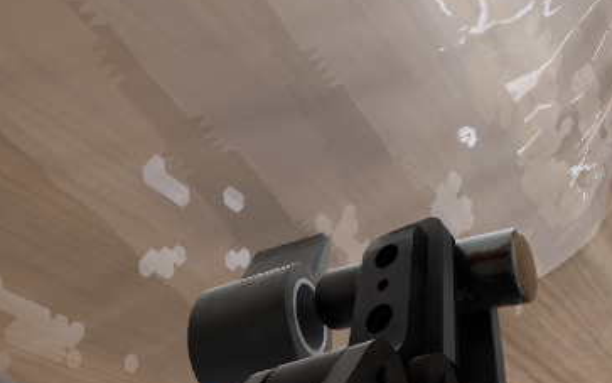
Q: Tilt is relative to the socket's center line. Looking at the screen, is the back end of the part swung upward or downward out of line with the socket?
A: downward

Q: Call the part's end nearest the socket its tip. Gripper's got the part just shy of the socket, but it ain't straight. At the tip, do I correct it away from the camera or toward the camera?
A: Toward

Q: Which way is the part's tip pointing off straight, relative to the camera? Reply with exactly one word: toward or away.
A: away

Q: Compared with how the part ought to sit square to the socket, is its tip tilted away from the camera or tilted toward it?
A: Away from the camera

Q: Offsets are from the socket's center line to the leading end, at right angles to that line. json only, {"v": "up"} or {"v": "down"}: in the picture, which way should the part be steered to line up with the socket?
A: {"v": "down"}
